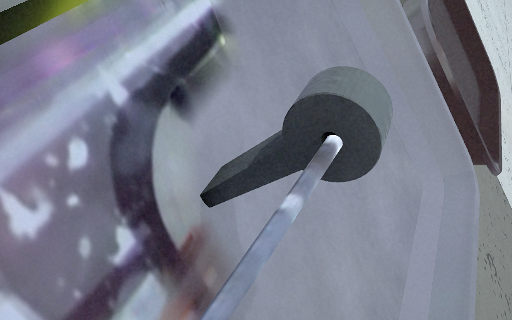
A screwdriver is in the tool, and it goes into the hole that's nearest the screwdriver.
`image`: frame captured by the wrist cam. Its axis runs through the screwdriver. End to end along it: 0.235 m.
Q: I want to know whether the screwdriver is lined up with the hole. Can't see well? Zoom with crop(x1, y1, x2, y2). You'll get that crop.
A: crop(280, 70, 400, 190)
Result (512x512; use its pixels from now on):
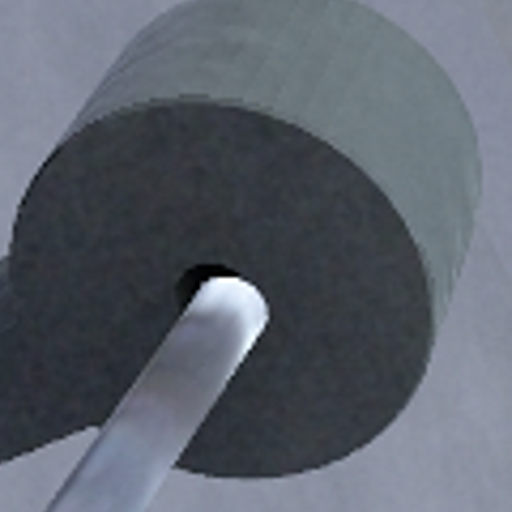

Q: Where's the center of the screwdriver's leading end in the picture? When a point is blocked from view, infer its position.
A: (235, 304)

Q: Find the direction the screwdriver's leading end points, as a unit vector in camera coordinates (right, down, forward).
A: [0.45, -0.50, 0.74]

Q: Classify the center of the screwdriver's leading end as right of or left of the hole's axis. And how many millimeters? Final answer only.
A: right, 2 mm

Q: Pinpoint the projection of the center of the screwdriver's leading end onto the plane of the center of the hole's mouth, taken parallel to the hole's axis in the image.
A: (279, 214)

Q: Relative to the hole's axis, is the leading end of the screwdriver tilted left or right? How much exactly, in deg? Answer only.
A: right, 5.5°

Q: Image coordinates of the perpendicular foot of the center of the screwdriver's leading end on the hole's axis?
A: (167, 391)

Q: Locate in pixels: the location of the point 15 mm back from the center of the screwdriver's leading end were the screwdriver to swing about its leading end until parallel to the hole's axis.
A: (183, 408)

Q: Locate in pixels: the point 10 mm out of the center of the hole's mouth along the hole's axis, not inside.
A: (183, 360)

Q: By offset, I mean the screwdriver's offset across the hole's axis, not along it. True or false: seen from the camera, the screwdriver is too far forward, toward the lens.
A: True

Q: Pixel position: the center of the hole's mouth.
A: (214, 299)

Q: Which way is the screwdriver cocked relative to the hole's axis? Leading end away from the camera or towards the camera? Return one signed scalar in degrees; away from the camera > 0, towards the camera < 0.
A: -2.8

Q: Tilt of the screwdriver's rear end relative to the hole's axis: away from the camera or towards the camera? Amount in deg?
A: away, 2.8°
